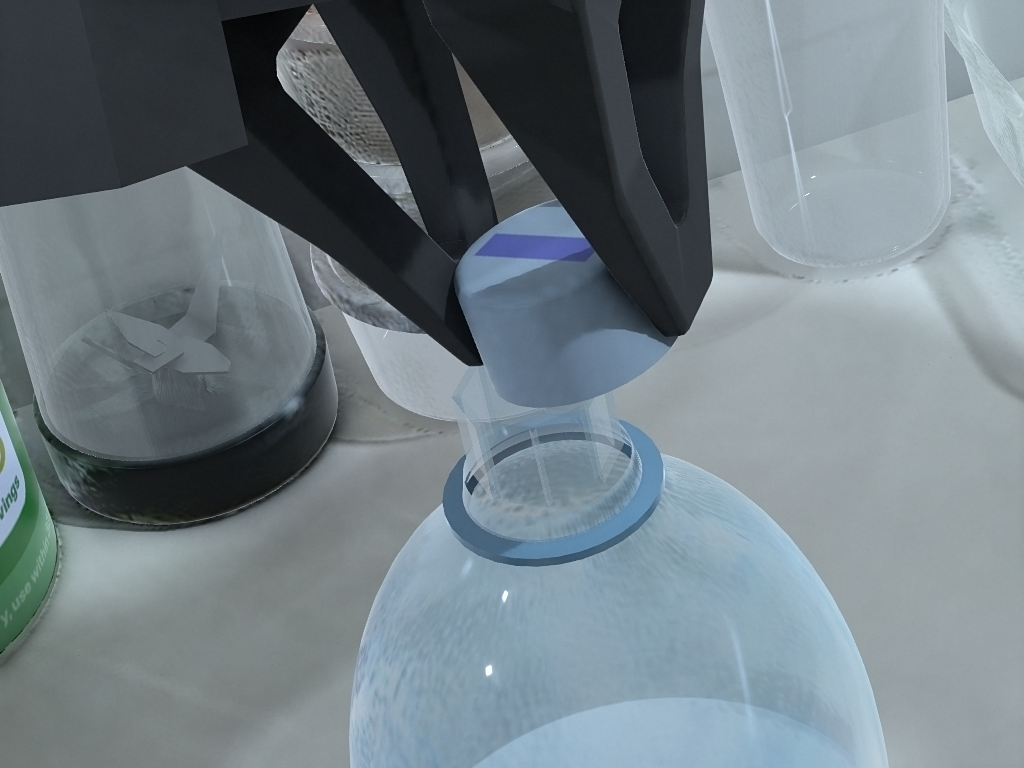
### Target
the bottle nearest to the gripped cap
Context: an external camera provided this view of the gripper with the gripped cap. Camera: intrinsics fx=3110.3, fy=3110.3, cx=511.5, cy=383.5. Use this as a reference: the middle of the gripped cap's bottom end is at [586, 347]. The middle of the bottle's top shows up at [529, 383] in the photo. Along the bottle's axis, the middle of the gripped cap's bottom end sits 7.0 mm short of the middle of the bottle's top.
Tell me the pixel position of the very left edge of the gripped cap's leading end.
[491, 382]
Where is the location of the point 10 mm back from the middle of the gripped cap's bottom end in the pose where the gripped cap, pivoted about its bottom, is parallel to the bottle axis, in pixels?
[574, 291]
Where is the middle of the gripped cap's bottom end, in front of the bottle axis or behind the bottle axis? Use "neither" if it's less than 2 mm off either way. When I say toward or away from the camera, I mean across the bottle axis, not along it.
in front
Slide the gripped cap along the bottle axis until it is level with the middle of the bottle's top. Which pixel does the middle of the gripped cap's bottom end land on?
[594, 386]
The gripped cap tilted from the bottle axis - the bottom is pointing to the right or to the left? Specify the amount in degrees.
9° right
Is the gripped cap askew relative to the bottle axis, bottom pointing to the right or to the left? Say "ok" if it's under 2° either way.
right
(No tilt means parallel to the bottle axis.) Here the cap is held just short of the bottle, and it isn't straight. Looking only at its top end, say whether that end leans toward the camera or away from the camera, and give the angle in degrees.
Away from the camera, 8°
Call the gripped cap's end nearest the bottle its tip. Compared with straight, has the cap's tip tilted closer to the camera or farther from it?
Closer to the camera.
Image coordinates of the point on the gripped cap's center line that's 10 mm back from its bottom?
[562, 289]
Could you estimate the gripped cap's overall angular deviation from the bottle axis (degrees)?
12
